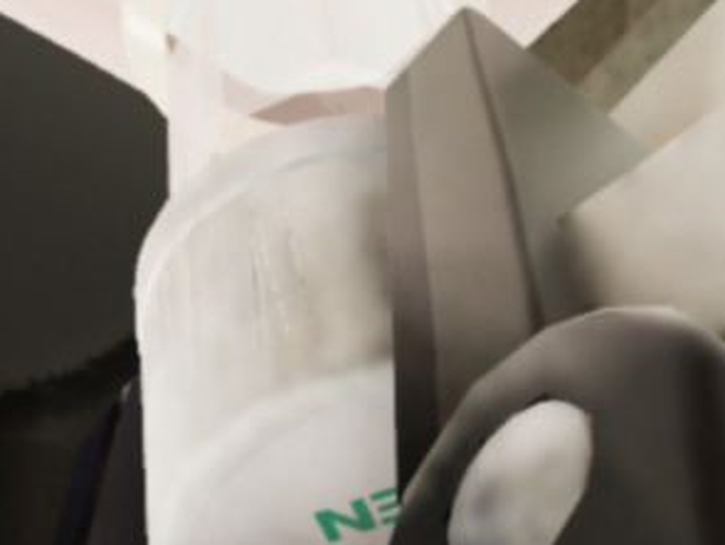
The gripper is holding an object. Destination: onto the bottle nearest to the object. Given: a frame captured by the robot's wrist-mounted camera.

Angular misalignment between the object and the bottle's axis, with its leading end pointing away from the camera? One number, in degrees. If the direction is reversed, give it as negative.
9
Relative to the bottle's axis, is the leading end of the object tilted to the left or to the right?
Left
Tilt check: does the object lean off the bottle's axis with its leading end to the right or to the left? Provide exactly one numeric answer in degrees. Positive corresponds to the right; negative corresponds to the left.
-2
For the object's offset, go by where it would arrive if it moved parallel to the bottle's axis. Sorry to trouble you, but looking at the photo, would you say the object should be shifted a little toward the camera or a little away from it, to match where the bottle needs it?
toward
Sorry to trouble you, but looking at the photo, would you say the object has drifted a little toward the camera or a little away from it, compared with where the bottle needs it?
away
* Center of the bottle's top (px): (340, 196)
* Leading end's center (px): (358, 297)
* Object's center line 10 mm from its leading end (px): (379, 396)
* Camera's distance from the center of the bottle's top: 8.3 cm
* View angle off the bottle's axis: 44°
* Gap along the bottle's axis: 8.7 mm
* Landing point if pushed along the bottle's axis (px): (343, 212)
